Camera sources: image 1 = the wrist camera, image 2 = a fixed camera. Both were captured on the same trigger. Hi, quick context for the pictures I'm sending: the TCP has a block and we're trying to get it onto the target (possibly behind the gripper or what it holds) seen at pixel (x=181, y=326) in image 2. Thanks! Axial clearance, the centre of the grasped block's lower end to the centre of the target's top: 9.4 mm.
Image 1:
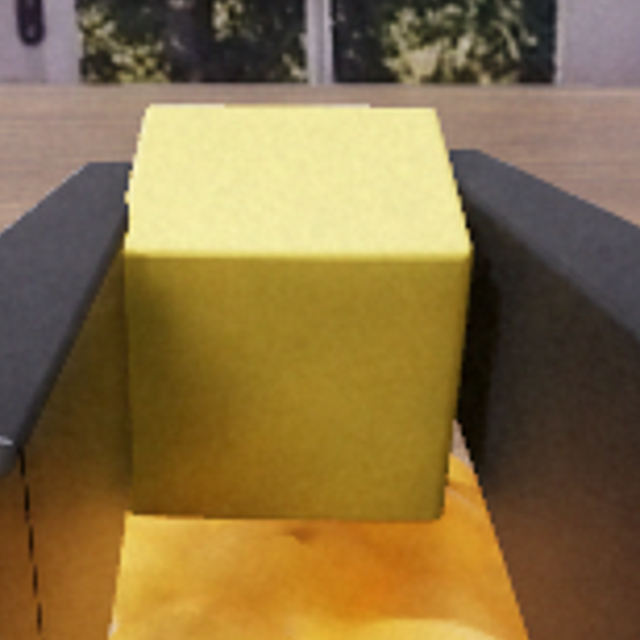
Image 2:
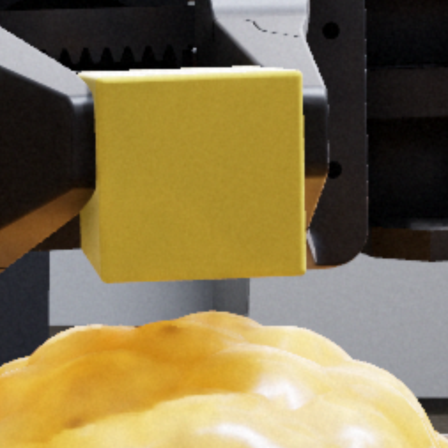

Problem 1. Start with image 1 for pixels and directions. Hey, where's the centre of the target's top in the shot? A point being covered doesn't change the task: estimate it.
[283, 538]
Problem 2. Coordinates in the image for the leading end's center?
[286, 429]
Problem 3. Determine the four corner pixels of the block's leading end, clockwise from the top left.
[154, 346], [418, 349], [443, 525], [126, 520]
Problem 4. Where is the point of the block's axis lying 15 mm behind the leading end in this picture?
[290, 278]
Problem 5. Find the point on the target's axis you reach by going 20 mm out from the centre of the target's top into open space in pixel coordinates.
[284, 332]
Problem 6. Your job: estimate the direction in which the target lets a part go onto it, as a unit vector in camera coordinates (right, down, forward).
[0.05, 0.96, 0.29]
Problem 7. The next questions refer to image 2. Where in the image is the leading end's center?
[186, 263]
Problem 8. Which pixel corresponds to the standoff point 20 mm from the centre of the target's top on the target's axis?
[185, 177]
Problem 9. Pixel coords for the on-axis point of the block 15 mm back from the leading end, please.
[183, 146]
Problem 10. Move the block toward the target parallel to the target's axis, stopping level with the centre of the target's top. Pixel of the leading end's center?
[184, 333]
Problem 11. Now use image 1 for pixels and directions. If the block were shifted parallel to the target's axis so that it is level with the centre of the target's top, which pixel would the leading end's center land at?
[285, 520]
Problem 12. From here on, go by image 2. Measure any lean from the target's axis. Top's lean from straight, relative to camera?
6.7° away from the camera.
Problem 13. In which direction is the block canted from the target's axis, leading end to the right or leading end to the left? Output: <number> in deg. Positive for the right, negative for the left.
2.7
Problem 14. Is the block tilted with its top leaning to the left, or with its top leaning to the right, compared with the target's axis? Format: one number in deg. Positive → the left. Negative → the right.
2.7
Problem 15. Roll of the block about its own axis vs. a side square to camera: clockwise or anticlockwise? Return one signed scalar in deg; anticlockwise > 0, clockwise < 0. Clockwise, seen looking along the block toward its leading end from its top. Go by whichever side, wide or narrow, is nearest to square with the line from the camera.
10.0
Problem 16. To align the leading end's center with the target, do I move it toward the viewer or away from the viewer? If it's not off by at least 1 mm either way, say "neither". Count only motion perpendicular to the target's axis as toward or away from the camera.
Away
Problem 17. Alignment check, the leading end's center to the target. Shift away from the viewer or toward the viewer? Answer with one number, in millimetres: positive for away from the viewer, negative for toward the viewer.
2.8
